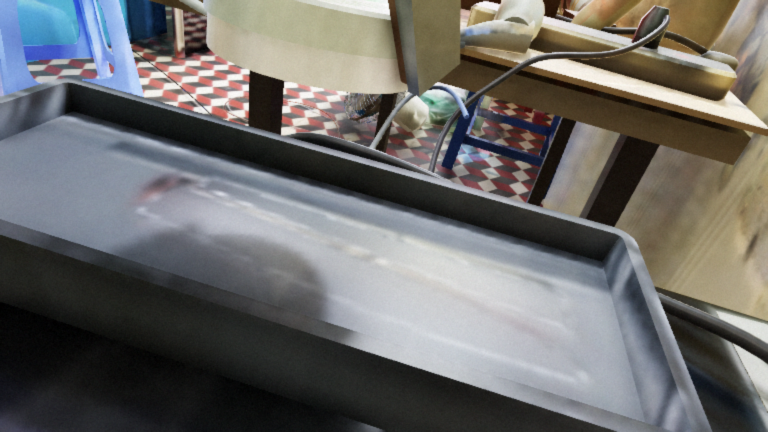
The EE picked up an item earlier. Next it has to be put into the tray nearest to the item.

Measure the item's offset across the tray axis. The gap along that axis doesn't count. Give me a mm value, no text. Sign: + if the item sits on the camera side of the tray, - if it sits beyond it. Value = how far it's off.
-4.5
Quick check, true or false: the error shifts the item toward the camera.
False
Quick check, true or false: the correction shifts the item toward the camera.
True
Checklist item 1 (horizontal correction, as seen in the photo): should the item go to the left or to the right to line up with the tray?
Left
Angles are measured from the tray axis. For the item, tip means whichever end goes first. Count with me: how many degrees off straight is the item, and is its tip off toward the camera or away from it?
4 degrees, toward the camera.
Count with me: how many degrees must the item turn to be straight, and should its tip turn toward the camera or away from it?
4 degrees, away from the camera.
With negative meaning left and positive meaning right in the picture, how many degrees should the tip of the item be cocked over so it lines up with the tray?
3°
